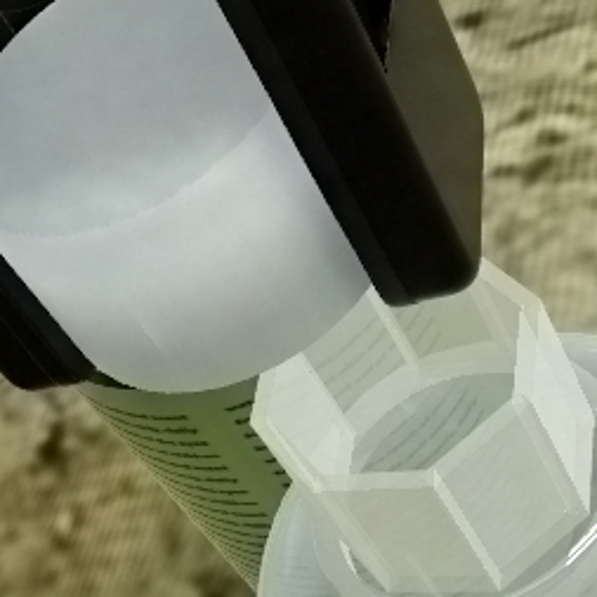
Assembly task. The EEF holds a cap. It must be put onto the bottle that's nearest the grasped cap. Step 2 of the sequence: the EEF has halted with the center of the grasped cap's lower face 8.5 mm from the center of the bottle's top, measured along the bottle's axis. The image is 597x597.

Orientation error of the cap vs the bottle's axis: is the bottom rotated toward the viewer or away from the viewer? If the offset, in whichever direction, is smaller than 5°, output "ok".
ok
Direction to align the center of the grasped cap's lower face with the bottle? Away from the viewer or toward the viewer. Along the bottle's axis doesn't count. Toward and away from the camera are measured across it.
Toward
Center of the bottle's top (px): (391, 363)
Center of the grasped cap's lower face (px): (229, 239)
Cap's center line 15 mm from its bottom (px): (140, 111)
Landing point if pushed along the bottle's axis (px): (272, 304)
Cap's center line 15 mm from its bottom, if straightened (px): (141, 110)
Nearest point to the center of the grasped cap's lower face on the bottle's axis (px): (350, 296)
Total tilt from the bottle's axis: 0°
